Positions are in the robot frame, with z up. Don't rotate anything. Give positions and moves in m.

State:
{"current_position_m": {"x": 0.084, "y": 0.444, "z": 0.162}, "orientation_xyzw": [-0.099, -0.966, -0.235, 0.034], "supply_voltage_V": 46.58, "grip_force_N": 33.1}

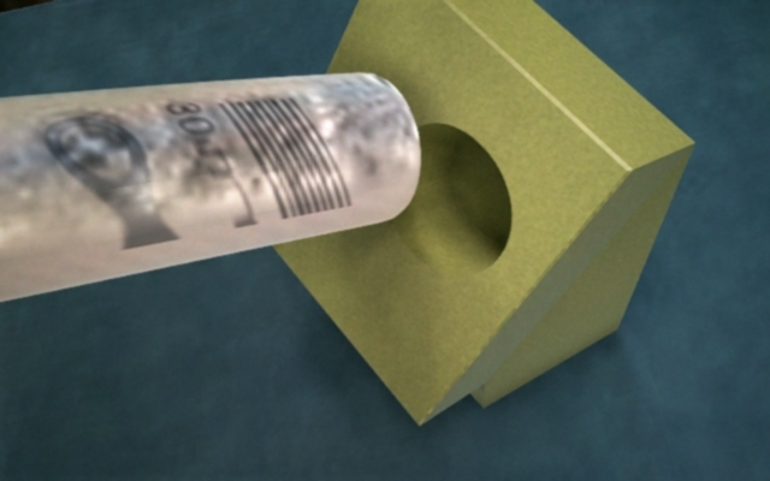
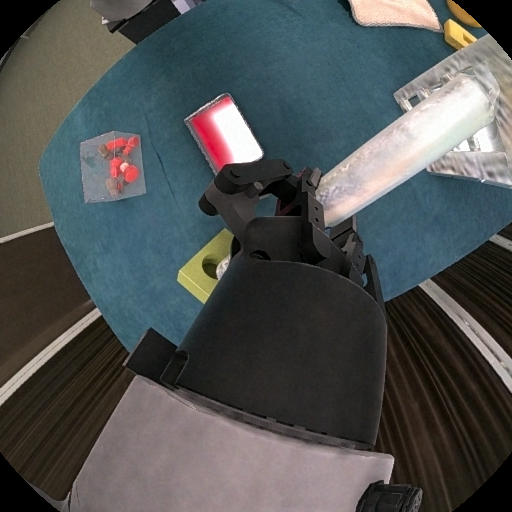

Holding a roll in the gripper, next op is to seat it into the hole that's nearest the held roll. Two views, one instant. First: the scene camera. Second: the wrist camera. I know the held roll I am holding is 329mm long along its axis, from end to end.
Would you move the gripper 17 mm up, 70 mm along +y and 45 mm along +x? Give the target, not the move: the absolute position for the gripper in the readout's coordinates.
{"x": 0.129, "y": 0.514, "z": 0.179}
